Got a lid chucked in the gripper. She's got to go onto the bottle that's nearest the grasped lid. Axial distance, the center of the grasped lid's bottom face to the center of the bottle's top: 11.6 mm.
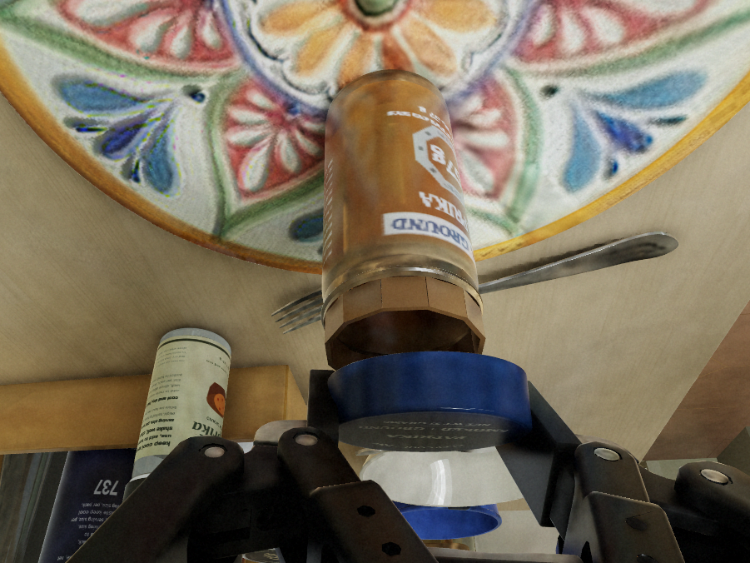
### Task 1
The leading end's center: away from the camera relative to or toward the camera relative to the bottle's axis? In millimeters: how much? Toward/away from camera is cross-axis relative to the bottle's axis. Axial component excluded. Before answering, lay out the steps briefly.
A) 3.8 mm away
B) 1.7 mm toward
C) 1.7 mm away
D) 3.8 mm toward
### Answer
Leading end at (424, 383), bottle at (403, 353)
Gap along the axis ≈ 11.6 mm
Pushed straight on, it lands at (420, 345)
Its miss has a component of 7.0 px toward the camera
Scale that way ≈ 1.84 px/mm
Offset = 7.0 / 1.84 = 3.8 mm
=> D
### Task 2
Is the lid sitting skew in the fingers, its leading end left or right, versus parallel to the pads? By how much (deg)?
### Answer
1 degree left
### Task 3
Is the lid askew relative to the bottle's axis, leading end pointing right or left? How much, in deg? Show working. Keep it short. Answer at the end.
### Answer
Leading end at (424, 383)
10 mm back along its center line: (426, 421)
If it were straight, that would be at (427, 418)
The difference has a component of 1.3 px left
At about 4.01 px/mm, that's 1.3 / 4.01 = 0.3 mm
Its rear end leans asin(0.3 / 10) = 2° that way, so its leading end points right
=> 2 degrees right
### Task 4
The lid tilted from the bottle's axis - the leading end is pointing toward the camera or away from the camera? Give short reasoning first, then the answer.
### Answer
Leading end at (424, 383)
10 mm back along its center line: (426, 421)
If it were straight, that would be at (427, 418)
The difference has a component of 3.1 px away from the camera
At about 1.63 px/mm, that's 3.1 / 1.63 = 1.9 mm
Its rear end leans asin(1.9 / 10) = 11° that way, so its leading end points toward the camera
=> toward
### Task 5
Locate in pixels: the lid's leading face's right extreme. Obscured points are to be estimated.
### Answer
(525, 380)
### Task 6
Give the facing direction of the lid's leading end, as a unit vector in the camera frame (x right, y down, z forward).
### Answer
[0.03, -0.91, 0.42]
